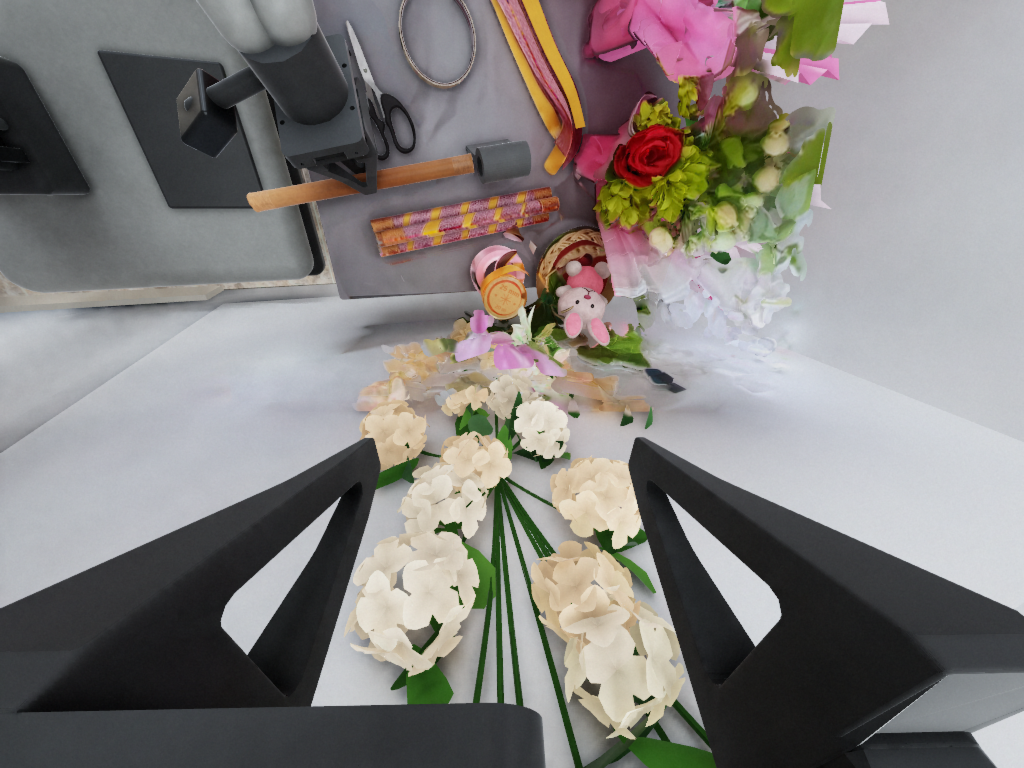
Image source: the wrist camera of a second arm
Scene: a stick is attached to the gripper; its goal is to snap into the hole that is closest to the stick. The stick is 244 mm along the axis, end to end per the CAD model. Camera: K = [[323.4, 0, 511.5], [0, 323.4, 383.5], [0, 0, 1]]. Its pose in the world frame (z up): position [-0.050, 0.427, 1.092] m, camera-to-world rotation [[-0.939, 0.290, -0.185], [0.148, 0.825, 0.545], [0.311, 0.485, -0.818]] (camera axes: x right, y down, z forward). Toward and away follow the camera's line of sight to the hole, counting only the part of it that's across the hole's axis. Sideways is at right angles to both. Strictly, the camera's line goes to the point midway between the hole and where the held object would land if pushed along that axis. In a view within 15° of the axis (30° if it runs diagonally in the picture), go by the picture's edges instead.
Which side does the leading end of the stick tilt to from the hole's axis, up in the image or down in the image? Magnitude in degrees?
up, 0.5 deg
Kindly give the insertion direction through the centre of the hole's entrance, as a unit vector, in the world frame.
[-1.00, 0.00, 0.00]
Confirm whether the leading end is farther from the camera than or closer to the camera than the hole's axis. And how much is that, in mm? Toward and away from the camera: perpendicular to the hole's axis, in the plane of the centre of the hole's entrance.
Unclear from this view: probably between 12.0 mm closer and 8.0 mm farther. A closer look or another angle would help.
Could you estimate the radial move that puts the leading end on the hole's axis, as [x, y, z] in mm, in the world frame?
[0.0, 4.1, -5.4]
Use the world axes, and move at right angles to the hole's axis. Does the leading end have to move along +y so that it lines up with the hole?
yes
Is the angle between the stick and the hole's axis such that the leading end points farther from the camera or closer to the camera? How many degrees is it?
closer, 8.9 deg
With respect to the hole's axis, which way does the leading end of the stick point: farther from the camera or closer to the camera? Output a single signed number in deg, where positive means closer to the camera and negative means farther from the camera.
8.9
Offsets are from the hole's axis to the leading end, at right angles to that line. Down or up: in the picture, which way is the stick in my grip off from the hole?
up
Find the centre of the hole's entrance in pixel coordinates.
(479, 166)
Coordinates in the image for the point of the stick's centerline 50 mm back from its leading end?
(429, 170)
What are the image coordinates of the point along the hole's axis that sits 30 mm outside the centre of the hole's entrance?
(454, 170)
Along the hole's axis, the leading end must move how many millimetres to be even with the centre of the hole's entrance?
8.7 mm
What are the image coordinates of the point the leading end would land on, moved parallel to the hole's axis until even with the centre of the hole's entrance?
(480, 161)
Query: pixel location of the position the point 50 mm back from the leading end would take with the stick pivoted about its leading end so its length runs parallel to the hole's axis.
(429, 170)
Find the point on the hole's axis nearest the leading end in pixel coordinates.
(472, 167)
